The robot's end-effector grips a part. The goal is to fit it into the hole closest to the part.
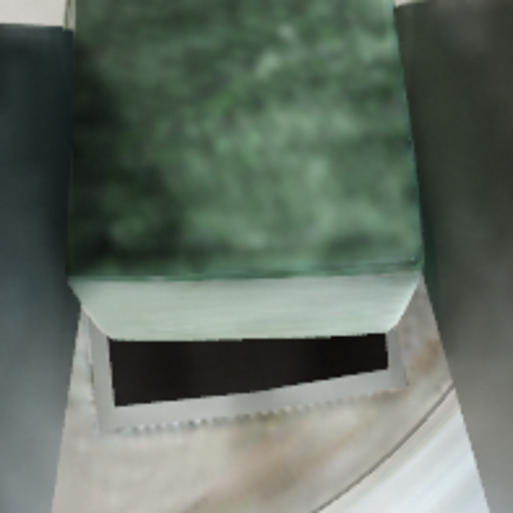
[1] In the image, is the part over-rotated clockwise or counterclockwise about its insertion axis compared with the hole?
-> clockwise
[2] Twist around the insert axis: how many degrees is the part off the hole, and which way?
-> 8°, clockwise
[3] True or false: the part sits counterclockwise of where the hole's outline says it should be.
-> False.
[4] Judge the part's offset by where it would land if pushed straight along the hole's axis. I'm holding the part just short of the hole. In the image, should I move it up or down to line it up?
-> down
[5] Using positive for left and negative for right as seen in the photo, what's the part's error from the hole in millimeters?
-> -2 mm
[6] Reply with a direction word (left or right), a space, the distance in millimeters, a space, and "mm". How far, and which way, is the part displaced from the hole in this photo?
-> right 2 mm
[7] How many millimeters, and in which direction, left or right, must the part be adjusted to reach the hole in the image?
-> 2 mm, left
